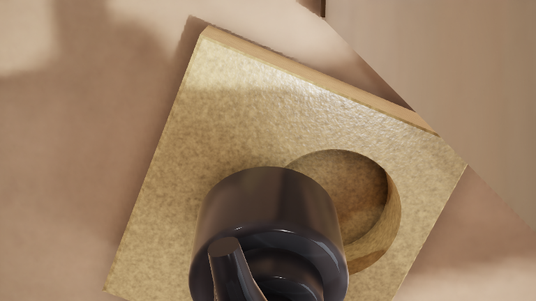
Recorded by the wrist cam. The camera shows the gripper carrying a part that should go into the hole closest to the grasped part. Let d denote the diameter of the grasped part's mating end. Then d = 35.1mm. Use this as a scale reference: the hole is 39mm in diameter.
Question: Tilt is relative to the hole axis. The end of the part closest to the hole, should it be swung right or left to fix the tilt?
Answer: It should be swung left.
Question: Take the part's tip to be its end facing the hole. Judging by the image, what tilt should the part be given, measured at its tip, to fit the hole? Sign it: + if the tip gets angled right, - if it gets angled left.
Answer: -2°
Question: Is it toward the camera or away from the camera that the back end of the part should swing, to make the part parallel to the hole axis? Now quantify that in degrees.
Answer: toward, 12 degrees
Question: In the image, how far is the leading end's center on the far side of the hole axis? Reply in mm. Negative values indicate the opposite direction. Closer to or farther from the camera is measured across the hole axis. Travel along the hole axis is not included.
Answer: -7.1
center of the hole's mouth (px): (331, 215)
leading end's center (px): (267, 226)
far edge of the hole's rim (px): (340, 277)
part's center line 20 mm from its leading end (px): (268, 281)
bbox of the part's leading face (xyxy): [197, 166, 337, 279]
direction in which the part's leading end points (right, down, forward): [-0.01, -0.50, 0.87]
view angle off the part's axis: 37 degrees
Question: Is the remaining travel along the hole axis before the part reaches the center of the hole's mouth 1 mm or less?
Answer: no
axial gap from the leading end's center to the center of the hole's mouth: 15.8 mm
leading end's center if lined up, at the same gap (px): (338, 241)
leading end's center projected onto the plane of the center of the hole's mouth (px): (266, 202)
